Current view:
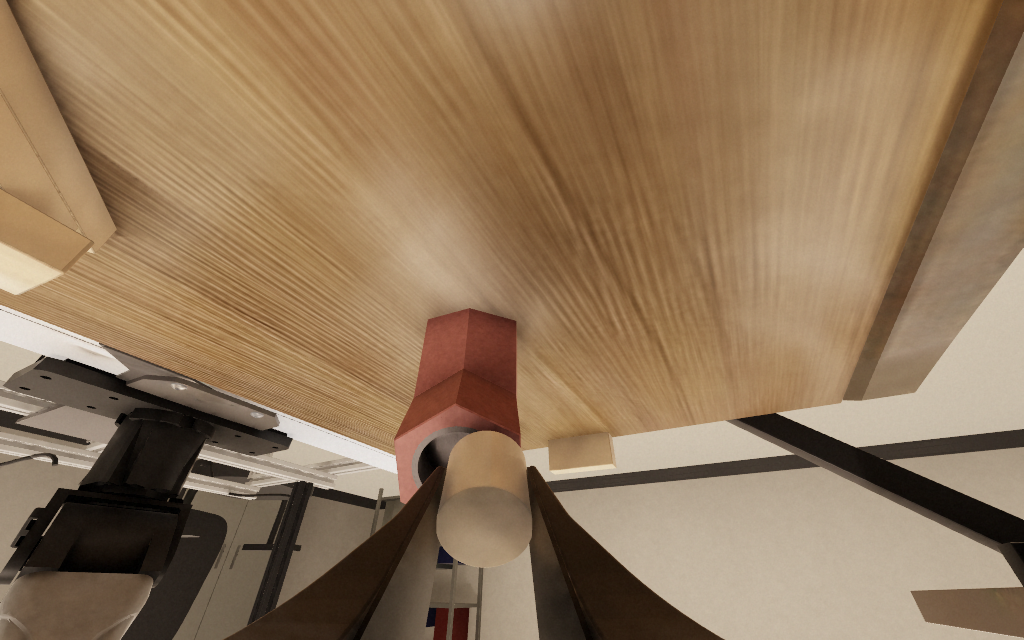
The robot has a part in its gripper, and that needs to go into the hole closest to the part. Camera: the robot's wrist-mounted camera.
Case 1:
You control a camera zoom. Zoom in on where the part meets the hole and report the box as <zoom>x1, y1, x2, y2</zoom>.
<zoom>400, 360, 650, 610</zoom>
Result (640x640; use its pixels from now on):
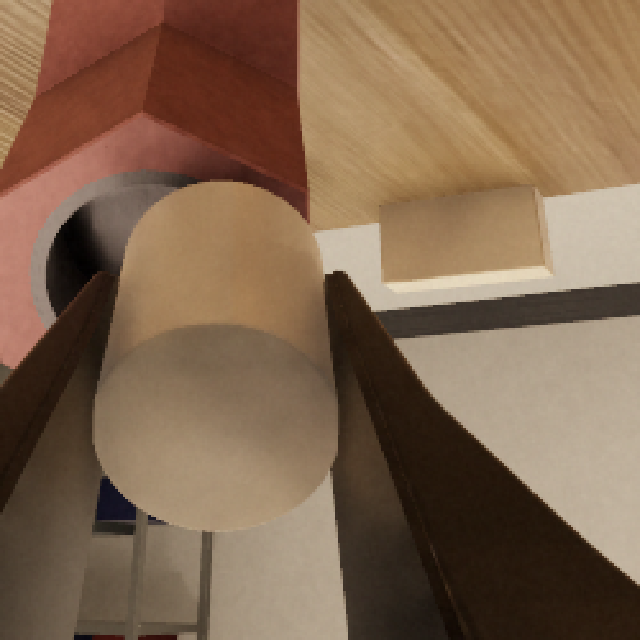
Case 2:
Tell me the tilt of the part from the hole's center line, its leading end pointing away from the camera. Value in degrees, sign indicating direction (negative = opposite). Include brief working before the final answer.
If it were straight, the part would be seen about 35° from end-on
It's seen about 35° from end-on
Its tail end leans 35 - 35 = 0°
=> 0
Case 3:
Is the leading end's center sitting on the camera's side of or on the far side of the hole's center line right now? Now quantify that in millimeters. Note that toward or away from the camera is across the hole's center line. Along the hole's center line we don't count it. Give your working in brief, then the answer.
Leading end at [223, 268], hole at [152, 280]
Gap along the axis ≈ 7.2 mm
Pushed straight in, it lands at [224, 240]
Its miss has a component of 45.4 px towards the camera
Scale that way ≈ 5.7 px/mm
Offset = 45.4 / 5.7 = 8.0 mm
=> 8.0 mm to the camera's side
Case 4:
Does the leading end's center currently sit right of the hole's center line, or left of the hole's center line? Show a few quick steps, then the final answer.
Leading end at [223, 268], hole at [152, 280]
Gap along the axis ≈ 7.2 mm
Pushed straight in, it lands at [224, 240]
Its miss has a component of 68.6 px right
Scale that way ≈ 6.48 px/mm
Offset = 68.6 / 6.48 = 10.6 mm
=> right
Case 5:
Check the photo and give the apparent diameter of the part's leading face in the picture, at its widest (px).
198
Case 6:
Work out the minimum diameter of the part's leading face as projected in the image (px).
174
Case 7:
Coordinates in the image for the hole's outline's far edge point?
[144, 371]
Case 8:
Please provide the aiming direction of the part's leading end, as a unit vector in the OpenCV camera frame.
[-0.03, -0.25, 0.97]
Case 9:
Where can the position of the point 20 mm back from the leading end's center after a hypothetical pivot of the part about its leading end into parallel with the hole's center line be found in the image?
[220, 366]
